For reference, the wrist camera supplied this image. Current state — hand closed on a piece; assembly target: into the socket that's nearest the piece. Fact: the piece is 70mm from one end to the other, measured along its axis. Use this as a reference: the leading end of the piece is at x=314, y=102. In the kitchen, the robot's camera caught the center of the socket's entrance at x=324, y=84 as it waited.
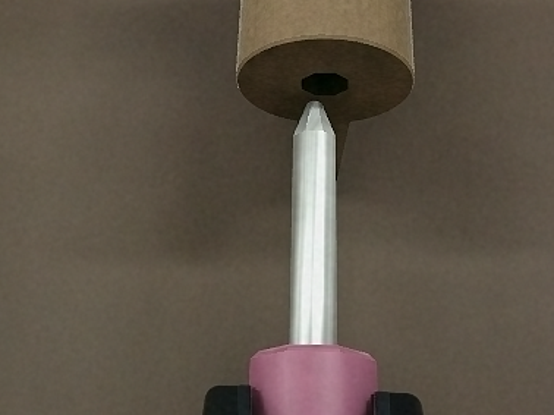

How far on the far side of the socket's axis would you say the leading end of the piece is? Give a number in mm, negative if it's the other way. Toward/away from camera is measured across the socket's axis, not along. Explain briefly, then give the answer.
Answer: Leading end at x=314, y=102, socket at x=324, y=84
Gap along the axis ≈ 2.4 mm
Pushed straight in, it lands at x=314, y=90
Its miss has a component of 6.2 px to the far side
Scale that way ≈ 2.79 px/mm
Offset = 6.2 / 2.79 = 2.2 mm
Answer: 2.2
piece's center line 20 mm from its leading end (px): x=313, y=213
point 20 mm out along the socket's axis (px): x=324, y=194
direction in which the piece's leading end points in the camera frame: [0.03, -0.85, 0.53]
